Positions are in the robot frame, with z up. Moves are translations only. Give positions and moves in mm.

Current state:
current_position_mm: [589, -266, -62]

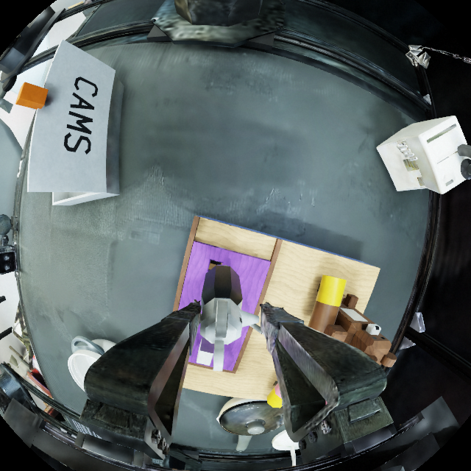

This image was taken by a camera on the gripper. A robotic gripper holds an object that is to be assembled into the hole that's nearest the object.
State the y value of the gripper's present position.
-266
